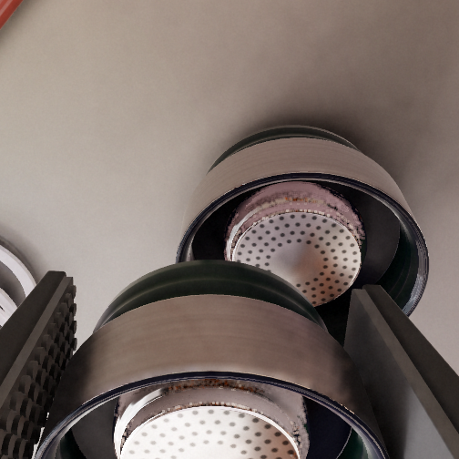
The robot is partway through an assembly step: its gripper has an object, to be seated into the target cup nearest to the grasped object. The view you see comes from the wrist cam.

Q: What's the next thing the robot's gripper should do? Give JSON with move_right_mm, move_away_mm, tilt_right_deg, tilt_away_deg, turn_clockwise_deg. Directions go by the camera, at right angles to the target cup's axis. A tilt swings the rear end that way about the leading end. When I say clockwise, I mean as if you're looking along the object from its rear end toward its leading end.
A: {"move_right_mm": 23.8, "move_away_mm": -9.4, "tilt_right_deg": -4, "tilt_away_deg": 5, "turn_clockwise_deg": 0}
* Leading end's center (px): x=210, y=354
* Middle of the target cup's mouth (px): x=298, y=280
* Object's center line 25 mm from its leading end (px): x=211, y=445
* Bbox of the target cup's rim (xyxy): [182, 179, 422, 360]
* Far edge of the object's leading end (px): x=217, y=433
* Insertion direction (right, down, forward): [0.07, -0.50, 0.87]
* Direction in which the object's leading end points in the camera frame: [0.01, -0.42, 0.91]
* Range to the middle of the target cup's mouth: 13.9 cm
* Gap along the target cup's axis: 17.0 mm
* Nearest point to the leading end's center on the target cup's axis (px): x=305, y=329
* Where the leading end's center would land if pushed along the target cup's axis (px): x=213, y=305
